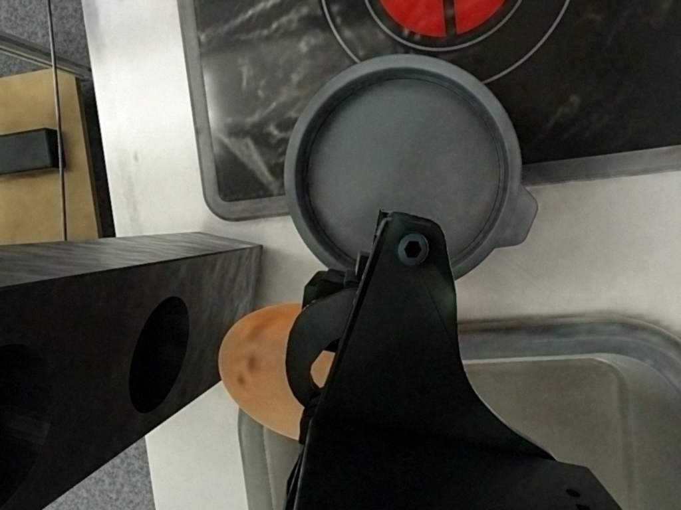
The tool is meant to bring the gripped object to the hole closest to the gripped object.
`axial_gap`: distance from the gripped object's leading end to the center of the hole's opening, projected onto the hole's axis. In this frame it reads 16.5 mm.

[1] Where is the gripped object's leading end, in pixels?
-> (221, 347)
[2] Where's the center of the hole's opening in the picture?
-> (161, 354)
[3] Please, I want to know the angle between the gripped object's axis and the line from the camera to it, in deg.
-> 76.2
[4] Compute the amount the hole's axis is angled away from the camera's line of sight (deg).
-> 64.6
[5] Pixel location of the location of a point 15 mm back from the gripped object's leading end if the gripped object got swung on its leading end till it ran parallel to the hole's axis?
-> (272, 360)
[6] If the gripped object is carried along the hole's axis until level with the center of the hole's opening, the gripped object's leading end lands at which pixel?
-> (167, 334)
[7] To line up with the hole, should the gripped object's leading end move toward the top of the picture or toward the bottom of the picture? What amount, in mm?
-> 5.6 mm down
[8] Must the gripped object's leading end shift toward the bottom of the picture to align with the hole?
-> Yes
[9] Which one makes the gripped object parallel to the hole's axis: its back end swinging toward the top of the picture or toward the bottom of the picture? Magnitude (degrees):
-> 0.7 degrees up
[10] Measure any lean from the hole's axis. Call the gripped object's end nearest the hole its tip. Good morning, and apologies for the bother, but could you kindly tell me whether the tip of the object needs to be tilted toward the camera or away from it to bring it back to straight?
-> Away
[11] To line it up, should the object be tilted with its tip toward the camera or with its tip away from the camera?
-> Tilt it 6.2° with its tip away from the camera.
